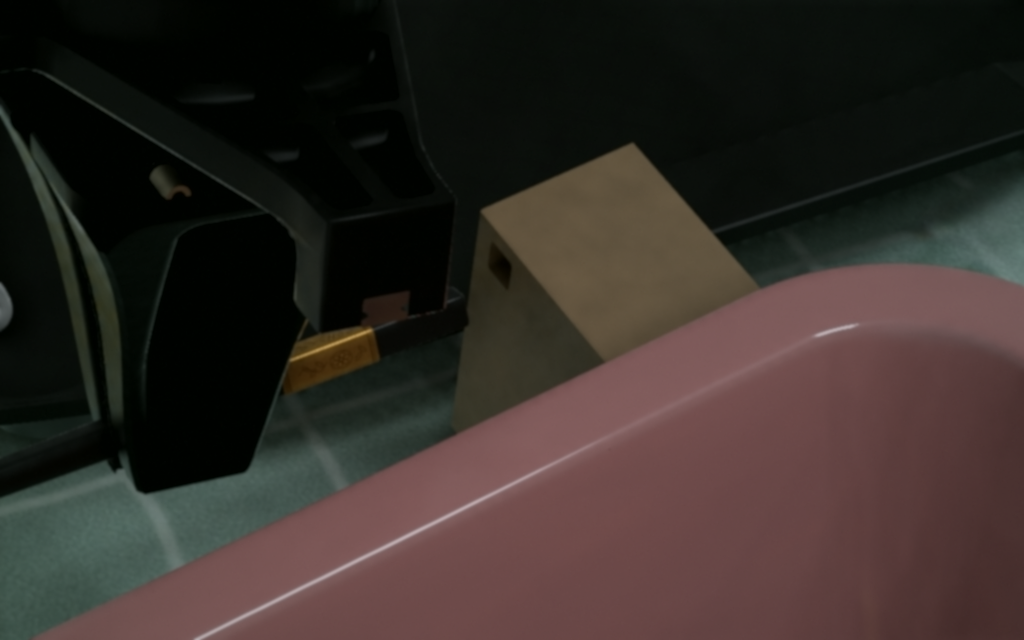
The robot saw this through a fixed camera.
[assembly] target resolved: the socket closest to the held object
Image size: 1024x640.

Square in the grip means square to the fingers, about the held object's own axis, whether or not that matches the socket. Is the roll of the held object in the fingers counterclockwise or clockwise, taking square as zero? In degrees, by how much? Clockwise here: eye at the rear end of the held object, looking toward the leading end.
Counterclockwise, 14°
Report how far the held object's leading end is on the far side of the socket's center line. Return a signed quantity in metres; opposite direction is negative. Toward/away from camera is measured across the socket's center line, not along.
0.0038
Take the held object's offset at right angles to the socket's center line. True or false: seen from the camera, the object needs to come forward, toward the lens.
True
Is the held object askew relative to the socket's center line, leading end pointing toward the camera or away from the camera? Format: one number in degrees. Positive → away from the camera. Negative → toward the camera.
-6
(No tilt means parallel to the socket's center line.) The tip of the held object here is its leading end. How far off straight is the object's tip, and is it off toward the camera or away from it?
6°, toward the camera
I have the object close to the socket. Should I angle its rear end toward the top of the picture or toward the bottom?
Bottom
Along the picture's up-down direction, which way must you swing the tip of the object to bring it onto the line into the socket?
Upward
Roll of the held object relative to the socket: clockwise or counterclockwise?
Counterclockwise
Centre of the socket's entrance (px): x=499, y=266
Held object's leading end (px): x=462, y=305
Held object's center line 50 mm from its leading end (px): x=201, y=402
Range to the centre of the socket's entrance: 51.4 cm
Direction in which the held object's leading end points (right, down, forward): [0.89, -0.34, 0.31]
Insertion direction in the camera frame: [0.83, -0.38, 0.41]
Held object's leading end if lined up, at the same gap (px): x=461, y=283
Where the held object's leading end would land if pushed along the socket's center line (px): x=500, y=288
